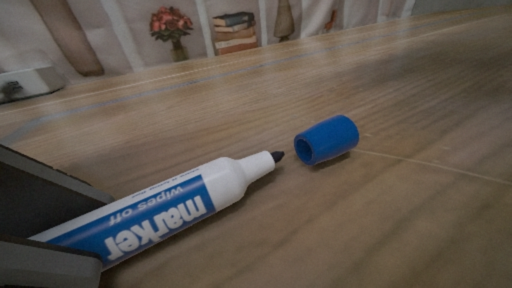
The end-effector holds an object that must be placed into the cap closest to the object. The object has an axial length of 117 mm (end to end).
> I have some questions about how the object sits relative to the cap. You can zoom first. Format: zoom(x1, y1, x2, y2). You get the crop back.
zoom(200, 80, 340, 220)
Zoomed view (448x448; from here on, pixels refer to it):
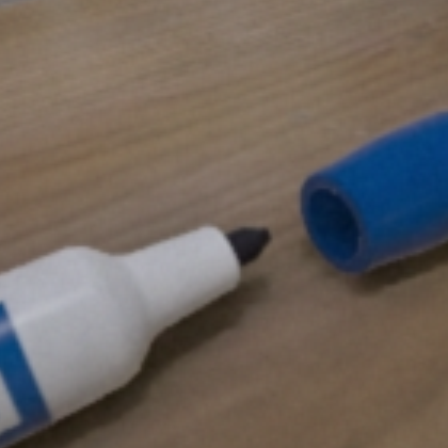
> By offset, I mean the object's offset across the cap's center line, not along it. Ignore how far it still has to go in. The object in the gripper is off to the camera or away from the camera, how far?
Away from the camera, 2.1 mm.
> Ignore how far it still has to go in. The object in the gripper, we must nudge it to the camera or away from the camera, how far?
To the camera, 2.1 mm.
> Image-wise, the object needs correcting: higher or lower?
Lower
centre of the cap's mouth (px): [331, 224]
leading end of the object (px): [274, 232]
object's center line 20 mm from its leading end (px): [146, 292]
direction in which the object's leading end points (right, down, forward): [0.87, -0.37, 0.32]
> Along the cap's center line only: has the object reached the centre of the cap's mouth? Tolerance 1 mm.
no
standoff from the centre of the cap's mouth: 7.5 mm
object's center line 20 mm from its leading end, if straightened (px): [144, 289]
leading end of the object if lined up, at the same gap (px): [287, 244]
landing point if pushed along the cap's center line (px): [318, 213]
